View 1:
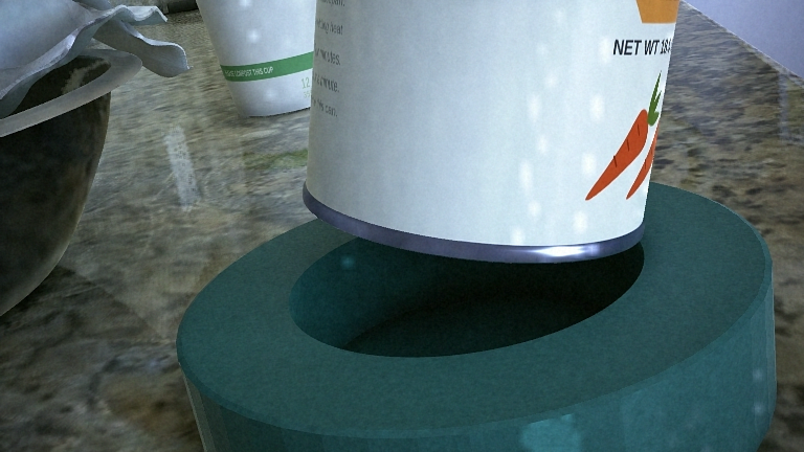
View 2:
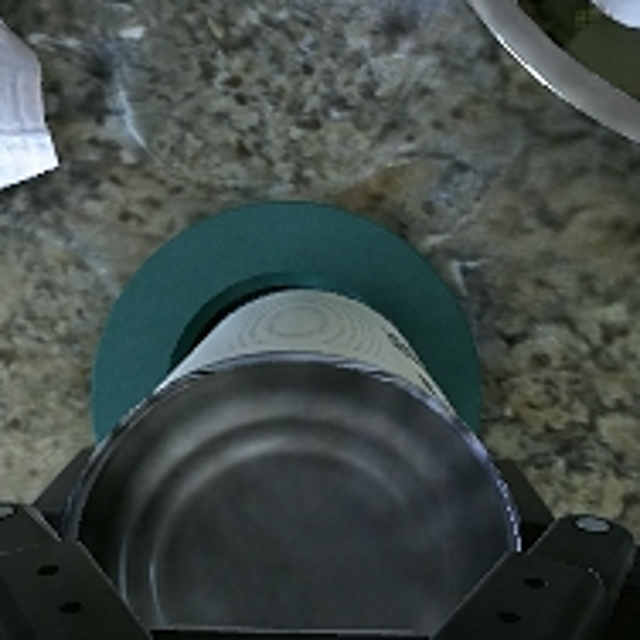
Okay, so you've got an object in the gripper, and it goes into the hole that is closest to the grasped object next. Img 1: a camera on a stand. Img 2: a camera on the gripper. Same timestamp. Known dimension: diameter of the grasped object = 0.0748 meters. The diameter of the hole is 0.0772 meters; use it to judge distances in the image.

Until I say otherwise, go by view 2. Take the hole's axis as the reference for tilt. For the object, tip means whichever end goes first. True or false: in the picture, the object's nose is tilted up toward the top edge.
True

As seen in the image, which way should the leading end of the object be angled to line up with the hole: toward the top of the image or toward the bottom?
bottom

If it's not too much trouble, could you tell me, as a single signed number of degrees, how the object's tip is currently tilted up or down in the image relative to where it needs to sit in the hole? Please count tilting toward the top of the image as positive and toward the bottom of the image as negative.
+15°

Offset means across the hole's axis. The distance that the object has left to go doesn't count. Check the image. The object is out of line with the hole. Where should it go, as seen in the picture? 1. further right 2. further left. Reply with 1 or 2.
2

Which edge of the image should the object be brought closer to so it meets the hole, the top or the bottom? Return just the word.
top

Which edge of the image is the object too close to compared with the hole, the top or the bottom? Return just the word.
bottom
